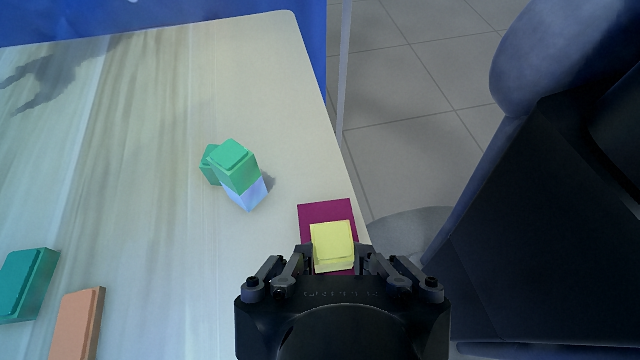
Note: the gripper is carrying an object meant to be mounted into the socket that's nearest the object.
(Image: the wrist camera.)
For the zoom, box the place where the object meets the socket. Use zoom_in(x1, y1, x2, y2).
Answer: zoom_in(280, 200, 380, 300)
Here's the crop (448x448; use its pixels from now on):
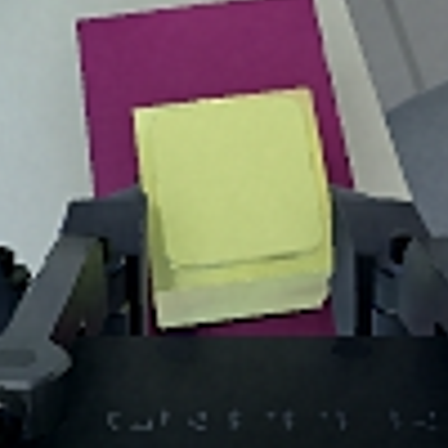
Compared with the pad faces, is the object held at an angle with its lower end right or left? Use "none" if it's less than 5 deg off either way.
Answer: none
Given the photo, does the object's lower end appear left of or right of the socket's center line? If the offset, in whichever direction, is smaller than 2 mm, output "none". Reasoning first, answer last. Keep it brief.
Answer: Lower end at [228, 235], socket at [224, 240]
Gap along the axis ≈ 2.8 mm
Pushed straight in, it lands at [228, 239]
Its miss has a component of 3.5 px right
Scale that way ≈ 5.0 px/mm
Offset = 3.5 / 5.0 = 0.7 mm
Answer: none
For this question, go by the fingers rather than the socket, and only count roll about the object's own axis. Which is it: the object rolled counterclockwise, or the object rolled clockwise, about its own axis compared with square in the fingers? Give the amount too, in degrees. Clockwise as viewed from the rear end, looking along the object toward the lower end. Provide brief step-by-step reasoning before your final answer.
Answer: Across its lower end, its midline runs from [149, 245] to [307, 225]
Square in the fingers, that would run from [148, 235] to [308, 235]
So it's rolled about 7° counterclockwise
Answer: counterclockwise, 7 deg
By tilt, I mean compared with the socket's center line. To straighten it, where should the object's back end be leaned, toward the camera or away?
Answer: It should be leaned away from the camera.
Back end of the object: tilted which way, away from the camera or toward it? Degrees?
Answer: Toward the camera, 5°
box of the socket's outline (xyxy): [134, 152, 321, 335]
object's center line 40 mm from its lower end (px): [235, 183]
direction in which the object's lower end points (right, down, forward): [0.01, 0.46, 0.89]
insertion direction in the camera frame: [0.01, 0.53, 0.85]
